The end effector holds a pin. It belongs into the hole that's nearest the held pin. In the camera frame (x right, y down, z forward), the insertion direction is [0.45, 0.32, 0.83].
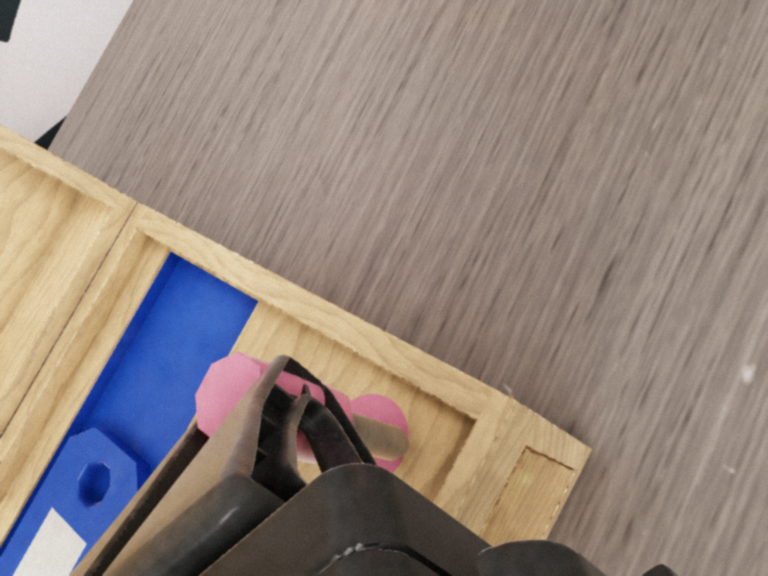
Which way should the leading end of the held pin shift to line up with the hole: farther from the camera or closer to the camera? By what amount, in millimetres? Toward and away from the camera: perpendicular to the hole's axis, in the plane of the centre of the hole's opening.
9.8 mm farther
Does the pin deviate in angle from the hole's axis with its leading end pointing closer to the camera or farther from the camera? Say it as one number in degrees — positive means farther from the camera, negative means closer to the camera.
-4
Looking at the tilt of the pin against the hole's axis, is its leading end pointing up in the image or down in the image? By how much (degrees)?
1 degree up
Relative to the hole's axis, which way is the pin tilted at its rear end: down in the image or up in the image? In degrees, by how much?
1 degree down
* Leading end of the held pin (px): (400, 445)
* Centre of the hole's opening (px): (368, 438)
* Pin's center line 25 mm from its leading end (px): (341, 428)
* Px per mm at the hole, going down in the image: 4.1
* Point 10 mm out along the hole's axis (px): (348, 431)
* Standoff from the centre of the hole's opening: 1.4 mm
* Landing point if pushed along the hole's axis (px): (402, 446)
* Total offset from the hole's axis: 9.8 mm
